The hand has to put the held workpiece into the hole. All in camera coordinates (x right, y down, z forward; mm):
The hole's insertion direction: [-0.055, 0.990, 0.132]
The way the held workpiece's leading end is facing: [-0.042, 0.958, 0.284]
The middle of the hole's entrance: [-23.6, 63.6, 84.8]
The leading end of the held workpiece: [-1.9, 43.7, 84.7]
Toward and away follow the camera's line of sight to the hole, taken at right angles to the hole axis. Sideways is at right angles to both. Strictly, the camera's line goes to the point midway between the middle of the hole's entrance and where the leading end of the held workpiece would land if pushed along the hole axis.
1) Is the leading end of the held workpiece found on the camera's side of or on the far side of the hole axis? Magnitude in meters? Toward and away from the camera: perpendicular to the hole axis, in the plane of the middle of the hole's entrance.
0.0001 m to the far side

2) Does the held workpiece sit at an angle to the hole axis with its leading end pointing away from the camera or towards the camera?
Away

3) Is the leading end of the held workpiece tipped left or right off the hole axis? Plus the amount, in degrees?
2° right

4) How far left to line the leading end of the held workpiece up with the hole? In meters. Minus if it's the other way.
0.0208
